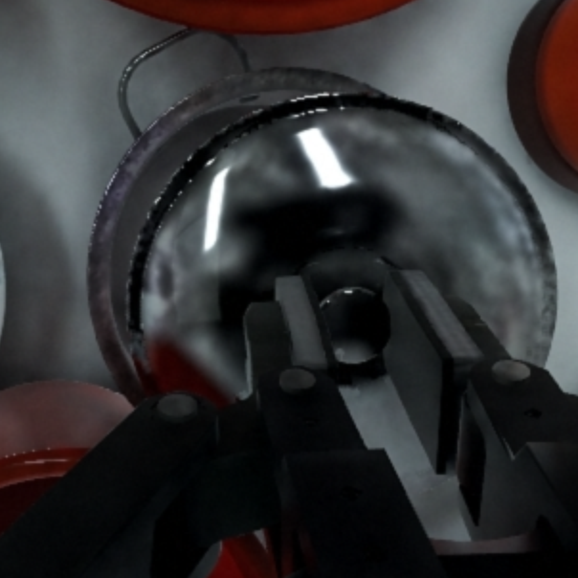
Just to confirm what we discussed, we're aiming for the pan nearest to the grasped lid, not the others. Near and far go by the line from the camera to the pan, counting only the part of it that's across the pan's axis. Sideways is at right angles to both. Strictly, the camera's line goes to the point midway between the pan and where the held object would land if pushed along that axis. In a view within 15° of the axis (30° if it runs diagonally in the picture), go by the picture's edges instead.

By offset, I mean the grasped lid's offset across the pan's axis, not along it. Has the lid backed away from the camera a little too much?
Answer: Yes

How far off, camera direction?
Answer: 3.8 mm too far from the camera.

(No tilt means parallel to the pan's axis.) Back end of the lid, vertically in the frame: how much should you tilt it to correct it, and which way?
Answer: 10°, up

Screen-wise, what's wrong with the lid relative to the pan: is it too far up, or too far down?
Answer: It's too far down on the screen.

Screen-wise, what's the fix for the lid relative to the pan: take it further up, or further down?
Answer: Take it further up on the screen.

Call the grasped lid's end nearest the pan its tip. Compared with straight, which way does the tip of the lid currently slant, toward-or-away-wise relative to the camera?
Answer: Away from the camera

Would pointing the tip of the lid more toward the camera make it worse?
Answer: No

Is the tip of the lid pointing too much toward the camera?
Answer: No
